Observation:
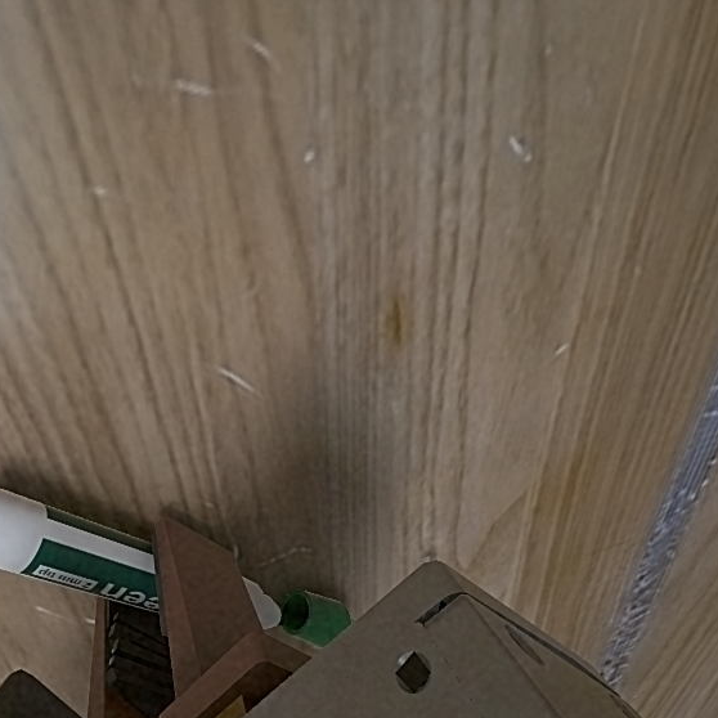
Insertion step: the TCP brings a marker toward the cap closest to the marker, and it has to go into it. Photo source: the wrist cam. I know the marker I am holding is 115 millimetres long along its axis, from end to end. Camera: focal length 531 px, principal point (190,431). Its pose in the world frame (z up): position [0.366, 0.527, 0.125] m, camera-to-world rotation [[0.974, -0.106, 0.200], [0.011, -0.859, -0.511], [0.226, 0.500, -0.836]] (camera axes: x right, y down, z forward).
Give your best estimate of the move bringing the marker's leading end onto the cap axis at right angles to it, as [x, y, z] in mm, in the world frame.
[2.3, 3.2, -0.8]
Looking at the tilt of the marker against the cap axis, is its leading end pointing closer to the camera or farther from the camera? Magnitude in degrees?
farther, 6°
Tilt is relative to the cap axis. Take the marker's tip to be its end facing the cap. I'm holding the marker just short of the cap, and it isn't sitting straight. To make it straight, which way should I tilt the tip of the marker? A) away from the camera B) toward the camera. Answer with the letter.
B
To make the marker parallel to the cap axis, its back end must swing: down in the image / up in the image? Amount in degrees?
up, 1°
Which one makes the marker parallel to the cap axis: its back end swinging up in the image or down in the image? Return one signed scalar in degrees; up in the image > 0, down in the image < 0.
1
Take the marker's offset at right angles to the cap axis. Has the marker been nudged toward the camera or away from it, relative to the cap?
Away from it
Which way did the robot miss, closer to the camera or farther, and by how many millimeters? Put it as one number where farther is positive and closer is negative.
+2 mm
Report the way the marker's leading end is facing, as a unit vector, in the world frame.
[0.78, -0.61, -0.09]
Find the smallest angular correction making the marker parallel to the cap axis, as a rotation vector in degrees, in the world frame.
[-3, -4, 3]
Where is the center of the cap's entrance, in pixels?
(295,611)
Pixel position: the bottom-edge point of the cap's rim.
(290,629)
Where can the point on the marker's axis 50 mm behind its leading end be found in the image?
(180,586)
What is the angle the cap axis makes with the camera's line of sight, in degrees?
45°
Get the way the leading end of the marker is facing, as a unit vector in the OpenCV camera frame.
[0.74, 0.40, 0.55]
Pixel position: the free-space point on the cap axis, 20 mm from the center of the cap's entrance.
(253,596)
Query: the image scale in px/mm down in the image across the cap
2.9
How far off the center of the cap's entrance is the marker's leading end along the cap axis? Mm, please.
1 mm
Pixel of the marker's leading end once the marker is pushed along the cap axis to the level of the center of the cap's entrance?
(289,621)
